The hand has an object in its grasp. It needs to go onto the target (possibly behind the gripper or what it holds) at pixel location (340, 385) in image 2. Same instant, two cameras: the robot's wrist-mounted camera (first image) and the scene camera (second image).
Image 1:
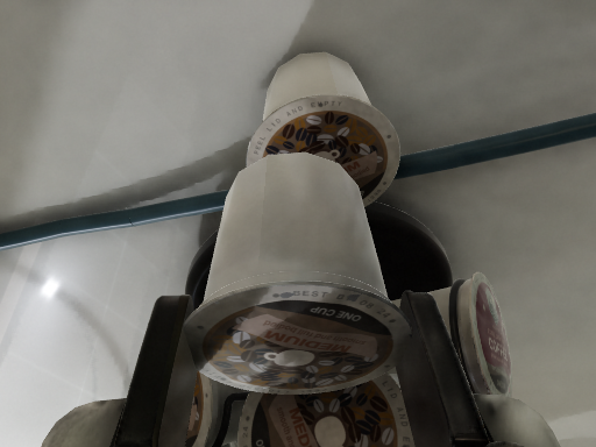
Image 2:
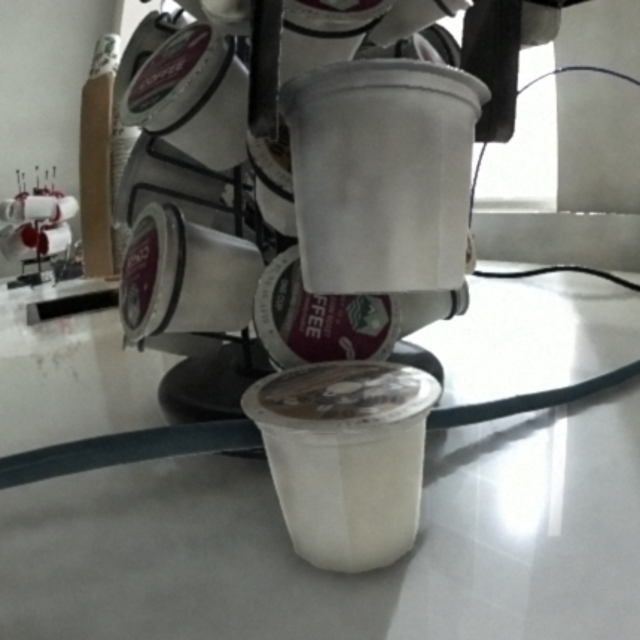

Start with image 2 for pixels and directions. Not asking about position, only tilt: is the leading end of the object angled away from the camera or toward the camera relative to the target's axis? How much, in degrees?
5° toward

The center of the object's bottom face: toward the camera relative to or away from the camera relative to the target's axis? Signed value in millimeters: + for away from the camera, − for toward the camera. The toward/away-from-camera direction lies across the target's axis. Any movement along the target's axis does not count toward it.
-5

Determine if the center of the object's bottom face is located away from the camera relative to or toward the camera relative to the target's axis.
toward

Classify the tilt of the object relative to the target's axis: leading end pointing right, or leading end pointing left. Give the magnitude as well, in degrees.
0°
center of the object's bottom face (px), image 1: [293, 201]
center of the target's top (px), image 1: [323, 166]
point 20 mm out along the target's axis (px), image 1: [329, 207]
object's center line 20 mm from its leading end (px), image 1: [294, 258]
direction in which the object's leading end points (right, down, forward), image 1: [-0.02, -0.75, 0.66]
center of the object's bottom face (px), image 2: [384, 289]
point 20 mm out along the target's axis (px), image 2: [335, 306]
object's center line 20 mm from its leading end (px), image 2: [383, 202]
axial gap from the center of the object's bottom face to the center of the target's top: 24 mm
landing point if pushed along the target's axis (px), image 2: [388, 389]
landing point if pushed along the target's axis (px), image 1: [290, 150]

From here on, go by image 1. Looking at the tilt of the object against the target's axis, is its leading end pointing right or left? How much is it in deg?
2° right

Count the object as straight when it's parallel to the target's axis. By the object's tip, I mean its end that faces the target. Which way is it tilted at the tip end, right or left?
right

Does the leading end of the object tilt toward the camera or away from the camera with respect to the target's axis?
toward

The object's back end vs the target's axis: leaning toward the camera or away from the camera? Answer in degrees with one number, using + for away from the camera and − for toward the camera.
+4
